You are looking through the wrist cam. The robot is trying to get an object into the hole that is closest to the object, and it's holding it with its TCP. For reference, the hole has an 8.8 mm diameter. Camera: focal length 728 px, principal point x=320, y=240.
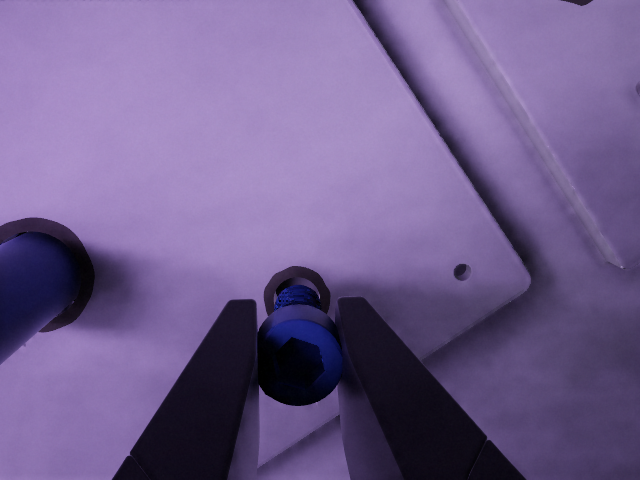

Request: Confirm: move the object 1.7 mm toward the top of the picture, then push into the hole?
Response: Not yet. That move goes the wrong way. Move the object 1.7 mm toward the bottom of the picture. Then guide it straight in.
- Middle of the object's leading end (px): x=298, y=306
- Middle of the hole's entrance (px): x=296, y=299
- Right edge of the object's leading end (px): x=321, y=305
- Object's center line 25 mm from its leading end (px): x=298, y=352
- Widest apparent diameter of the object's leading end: 46 px
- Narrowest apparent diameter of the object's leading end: 45 px
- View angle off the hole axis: 15 deg
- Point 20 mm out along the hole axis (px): x=297, y=332
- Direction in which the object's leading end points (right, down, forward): [-0.03, -0.17, 0.98]
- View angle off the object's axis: 15 deg

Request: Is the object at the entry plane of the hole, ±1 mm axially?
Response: No
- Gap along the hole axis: 10.4 mm
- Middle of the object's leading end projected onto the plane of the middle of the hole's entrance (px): x=297, y=291
